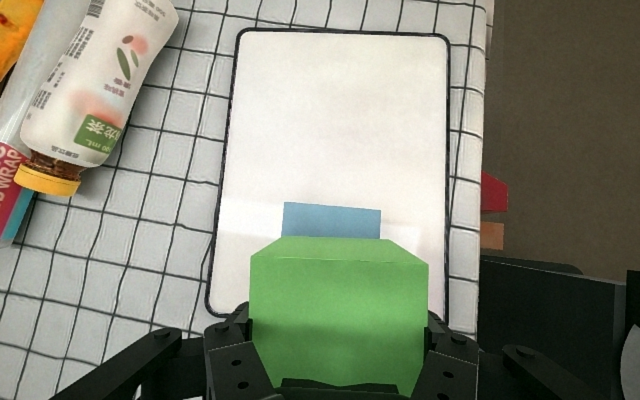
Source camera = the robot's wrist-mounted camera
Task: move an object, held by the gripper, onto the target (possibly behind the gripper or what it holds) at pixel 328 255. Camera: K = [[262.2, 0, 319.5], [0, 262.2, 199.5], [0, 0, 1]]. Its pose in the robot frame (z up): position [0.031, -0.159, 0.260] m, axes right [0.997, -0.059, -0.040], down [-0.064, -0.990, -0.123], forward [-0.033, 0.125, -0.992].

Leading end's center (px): (334, 289)
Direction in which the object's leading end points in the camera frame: [0.05, 0.02, 1.00]
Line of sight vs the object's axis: 18 deg
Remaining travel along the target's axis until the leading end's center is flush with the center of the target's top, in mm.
Can't tell exactly when looking along the axis: roughly 0 to 14 mm. A side view would help.
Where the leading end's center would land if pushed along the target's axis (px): (334, 288)
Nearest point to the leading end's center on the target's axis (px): (328, 256)
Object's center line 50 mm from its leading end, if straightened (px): (336, 312)
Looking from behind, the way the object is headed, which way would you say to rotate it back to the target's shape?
Clockwise.
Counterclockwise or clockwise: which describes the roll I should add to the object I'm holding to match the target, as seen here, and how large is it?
Clockwise, 3°.
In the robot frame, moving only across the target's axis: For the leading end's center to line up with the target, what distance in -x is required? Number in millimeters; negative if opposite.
2.6
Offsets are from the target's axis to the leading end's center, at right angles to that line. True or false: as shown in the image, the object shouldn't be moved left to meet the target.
False
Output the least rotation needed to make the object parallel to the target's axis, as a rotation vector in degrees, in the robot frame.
[-6, 1, 0]
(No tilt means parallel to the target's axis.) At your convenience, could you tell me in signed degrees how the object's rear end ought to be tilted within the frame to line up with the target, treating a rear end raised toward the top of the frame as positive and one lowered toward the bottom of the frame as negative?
+6°
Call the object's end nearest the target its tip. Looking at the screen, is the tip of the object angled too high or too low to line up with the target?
Too high
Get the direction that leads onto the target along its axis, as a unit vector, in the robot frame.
[0.00, 0.00, -1.00]
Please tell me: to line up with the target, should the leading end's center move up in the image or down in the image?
Up
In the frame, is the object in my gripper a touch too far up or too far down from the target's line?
down
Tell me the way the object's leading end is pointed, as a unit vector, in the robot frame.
[0.01, 0.11, -0.99]
